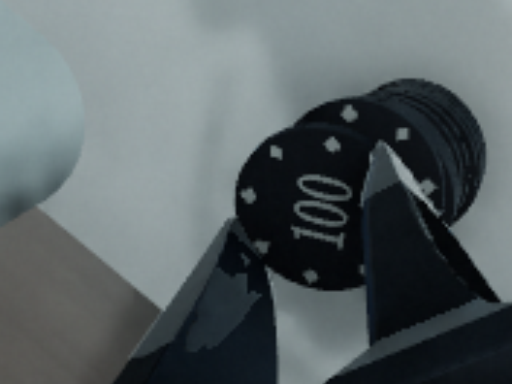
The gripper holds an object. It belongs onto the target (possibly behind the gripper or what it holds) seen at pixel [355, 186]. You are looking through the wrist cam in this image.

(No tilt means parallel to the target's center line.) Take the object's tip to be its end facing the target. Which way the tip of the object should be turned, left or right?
It should be turned to the right.
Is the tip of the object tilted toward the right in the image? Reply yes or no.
no
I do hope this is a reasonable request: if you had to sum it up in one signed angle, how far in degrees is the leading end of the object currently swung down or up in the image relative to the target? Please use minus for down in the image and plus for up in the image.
+10°
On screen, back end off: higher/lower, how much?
Lower, 10°
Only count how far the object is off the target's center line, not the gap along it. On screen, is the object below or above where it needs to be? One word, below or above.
below
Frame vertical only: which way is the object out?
Toward the bottom
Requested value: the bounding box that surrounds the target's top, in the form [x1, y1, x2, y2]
[273, 99, 442, 270]
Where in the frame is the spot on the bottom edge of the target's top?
(355, 270)
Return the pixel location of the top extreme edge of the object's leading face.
(320, 122)
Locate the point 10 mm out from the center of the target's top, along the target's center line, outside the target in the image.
(340, 200)
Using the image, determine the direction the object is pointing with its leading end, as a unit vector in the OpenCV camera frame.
[0.19, -0.31, 0.93]
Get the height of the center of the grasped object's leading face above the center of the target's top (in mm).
4.9 mm
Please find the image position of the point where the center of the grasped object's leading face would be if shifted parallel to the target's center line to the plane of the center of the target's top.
(331, 198)
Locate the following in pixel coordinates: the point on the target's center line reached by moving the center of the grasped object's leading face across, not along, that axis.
(348, 192)
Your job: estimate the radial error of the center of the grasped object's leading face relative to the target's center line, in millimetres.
6.5 mm
